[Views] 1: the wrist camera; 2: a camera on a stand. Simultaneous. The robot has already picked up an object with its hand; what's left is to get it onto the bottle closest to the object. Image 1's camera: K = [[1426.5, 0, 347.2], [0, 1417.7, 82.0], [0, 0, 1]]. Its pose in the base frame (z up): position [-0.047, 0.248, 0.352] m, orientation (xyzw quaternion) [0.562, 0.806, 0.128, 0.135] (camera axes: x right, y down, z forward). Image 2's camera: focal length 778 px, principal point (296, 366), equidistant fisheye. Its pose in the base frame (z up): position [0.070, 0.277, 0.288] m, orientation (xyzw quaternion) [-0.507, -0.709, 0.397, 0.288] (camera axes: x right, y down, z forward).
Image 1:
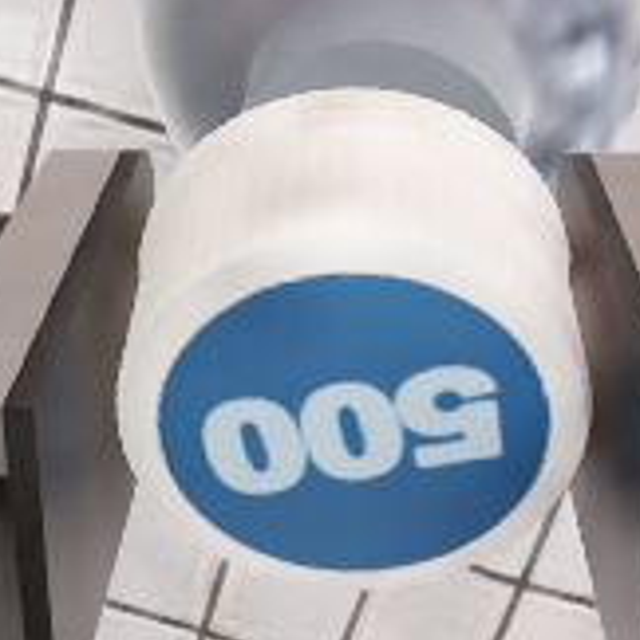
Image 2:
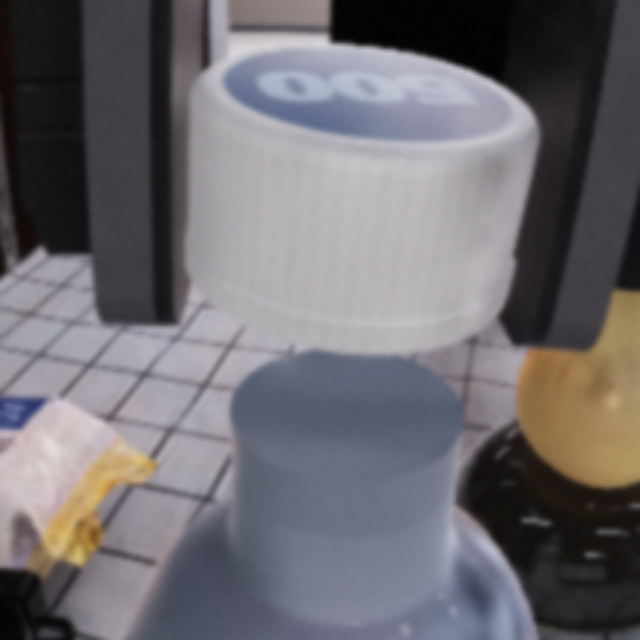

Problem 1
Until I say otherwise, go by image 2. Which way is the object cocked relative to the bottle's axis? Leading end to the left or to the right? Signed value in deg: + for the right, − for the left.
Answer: -4

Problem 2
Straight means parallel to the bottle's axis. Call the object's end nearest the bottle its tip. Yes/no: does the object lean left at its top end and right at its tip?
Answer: no

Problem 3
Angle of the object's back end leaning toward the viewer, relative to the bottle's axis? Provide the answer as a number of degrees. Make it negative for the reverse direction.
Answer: 7

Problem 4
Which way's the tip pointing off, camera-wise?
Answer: Away from the camera.
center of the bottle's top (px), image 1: (375, 179)
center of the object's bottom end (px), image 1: (354, 272)
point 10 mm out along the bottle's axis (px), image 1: (367, 232)
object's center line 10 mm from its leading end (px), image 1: (354, 359)
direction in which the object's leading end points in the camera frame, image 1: [0.01, -0.47, 0.88]
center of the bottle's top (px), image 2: (347, 406)
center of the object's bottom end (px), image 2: (347, 256)
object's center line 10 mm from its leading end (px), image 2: (359, 161)
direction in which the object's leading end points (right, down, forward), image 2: [-0.07, 0.78, 0.62]
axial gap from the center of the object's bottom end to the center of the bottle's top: 17 mm
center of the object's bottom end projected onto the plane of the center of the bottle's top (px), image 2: (341, 404)
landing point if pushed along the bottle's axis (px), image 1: (368, 175)
